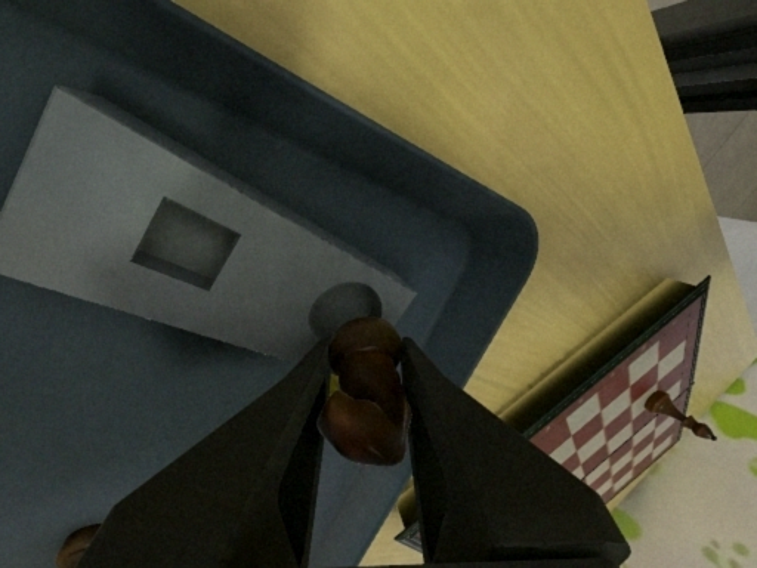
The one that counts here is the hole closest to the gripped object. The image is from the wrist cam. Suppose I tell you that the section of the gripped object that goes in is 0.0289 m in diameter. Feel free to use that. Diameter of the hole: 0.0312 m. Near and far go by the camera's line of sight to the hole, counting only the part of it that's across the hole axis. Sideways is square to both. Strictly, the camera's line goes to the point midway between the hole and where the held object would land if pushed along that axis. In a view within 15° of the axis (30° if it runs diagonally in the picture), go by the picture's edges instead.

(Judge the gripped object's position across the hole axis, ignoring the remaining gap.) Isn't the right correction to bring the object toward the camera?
Yes
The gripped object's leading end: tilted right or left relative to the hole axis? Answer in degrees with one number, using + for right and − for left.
13
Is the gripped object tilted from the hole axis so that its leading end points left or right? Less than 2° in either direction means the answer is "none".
Right
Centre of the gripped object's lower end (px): x=364, y=344
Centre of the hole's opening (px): x=346, y=316
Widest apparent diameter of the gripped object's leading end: 71 px
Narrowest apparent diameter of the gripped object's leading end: 54 px
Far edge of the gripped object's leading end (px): x=377, y=366
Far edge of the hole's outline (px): x=361, y=342
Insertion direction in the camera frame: [-0.37, -0.41, 0.83]
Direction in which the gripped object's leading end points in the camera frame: [-0.16, -0.50, 0.85]
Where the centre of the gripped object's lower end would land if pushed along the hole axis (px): x=356, y=330
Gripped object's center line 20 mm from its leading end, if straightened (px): x=383, y=378
